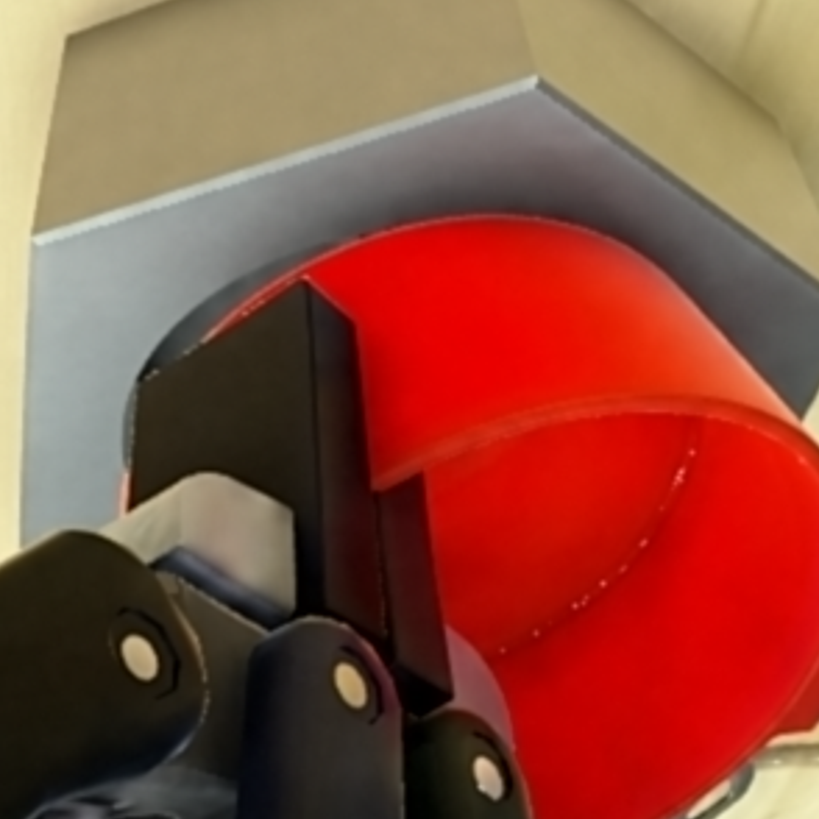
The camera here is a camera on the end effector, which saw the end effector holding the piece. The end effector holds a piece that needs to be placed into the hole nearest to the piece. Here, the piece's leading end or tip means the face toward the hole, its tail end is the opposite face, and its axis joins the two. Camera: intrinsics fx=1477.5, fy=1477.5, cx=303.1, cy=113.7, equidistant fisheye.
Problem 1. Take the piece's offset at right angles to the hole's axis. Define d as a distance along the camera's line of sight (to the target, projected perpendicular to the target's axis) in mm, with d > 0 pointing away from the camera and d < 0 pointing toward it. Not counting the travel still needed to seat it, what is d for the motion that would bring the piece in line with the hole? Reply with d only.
6.8
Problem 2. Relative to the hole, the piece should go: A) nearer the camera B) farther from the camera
B
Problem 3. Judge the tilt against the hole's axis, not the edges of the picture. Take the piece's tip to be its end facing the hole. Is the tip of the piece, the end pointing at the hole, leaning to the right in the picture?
No
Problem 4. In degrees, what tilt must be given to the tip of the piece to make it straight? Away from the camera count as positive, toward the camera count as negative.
-7.9°
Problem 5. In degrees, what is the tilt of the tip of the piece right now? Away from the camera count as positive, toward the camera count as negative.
+7.9°
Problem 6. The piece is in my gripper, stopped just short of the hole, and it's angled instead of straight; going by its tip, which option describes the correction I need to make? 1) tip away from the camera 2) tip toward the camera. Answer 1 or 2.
2
